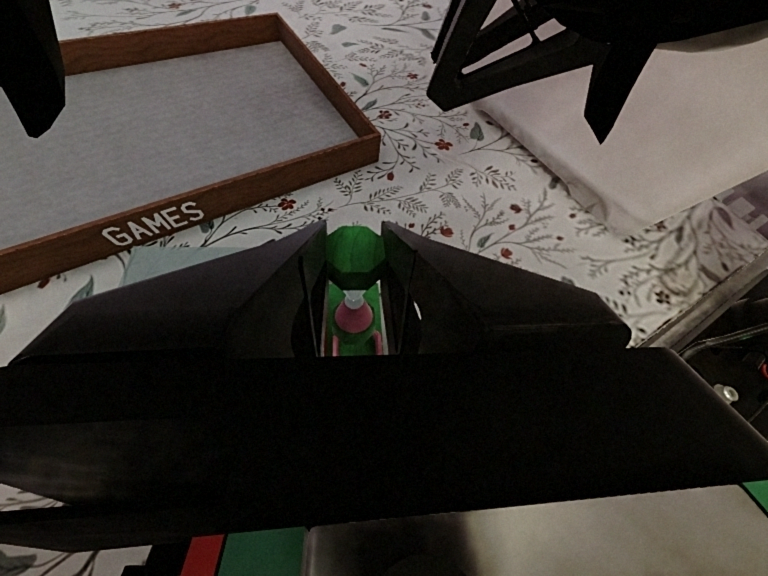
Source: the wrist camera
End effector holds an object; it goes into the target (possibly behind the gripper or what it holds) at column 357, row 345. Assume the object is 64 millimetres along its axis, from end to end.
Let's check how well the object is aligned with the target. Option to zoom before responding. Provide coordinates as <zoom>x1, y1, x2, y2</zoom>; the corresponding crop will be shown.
<zoom>260, 230, 450, 420</zoom>
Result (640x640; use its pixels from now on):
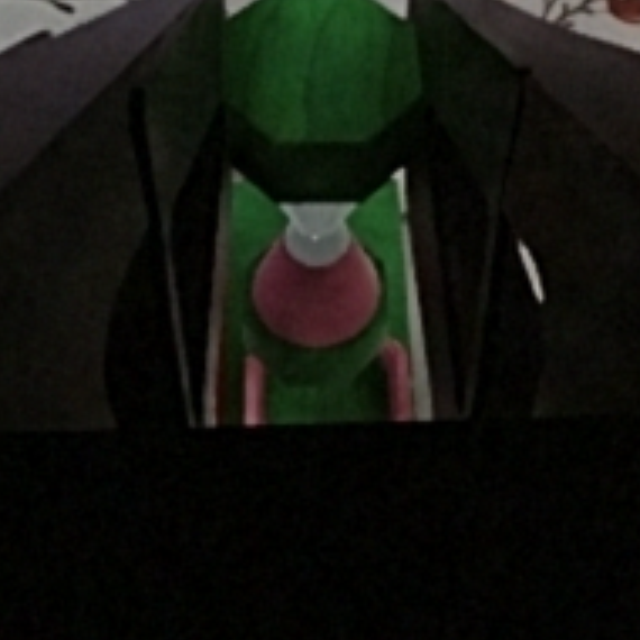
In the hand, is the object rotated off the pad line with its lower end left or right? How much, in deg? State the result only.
0°
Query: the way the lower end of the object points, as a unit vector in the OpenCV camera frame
[-0.10, 0.55, 0.83]
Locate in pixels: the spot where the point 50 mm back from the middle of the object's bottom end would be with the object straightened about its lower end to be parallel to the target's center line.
(323,191)
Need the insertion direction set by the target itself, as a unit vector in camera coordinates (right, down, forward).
[-0.12, 0.42, 0.90]
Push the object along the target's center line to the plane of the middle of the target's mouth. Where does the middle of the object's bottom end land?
(313,376)
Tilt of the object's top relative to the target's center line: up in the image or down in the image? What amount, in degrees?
up, 8°
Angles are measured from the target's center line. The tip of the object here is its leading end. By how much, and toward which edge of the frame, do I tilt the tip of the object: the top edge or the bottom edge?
8° toward the top edge
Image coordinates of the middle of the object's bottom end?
(316,323)
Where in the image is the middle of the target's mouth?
(328,388)
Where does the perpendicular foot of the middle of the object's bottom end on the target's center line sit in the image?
(334,338)
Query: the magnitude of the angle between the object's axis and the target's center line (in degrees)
8°
